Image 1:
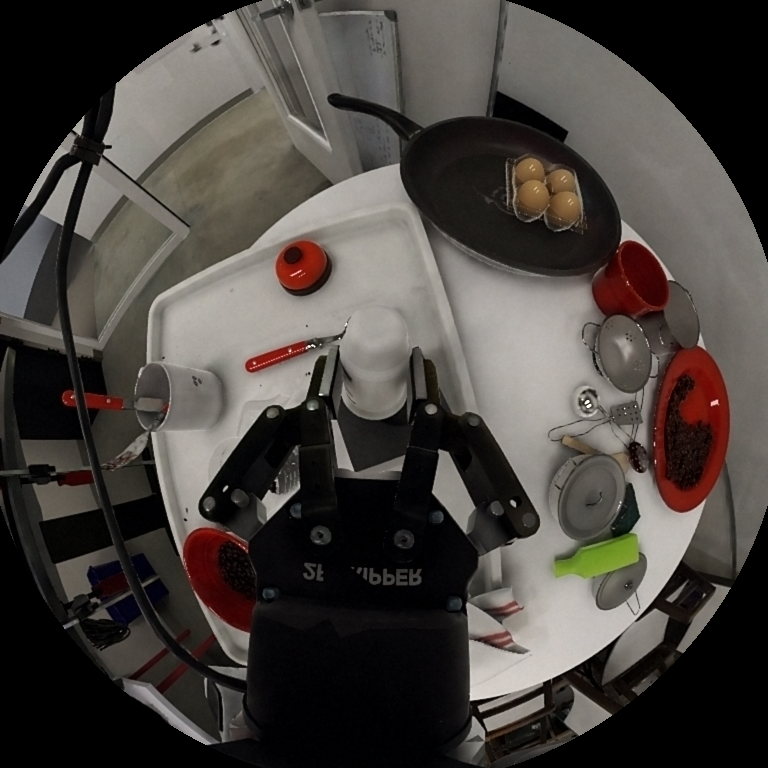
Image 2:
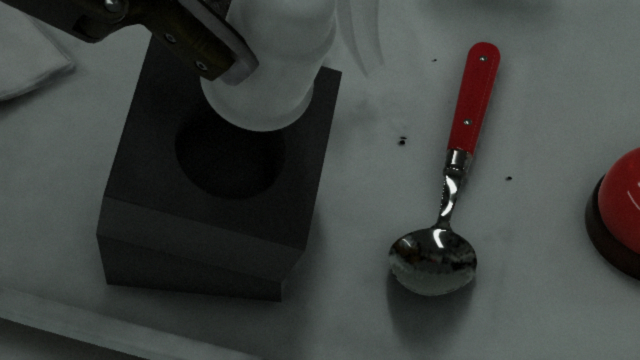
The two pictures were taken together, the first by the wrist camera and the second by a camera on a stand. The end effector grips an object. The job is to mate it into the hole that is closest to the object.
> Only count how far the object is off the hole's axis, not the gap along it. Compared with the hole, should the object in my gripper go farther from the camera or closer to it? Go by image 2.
It should go closer to the camera.

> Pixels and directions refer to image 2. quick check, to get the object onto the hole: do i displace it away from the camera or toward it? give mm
toward the camera, 19.0 mm
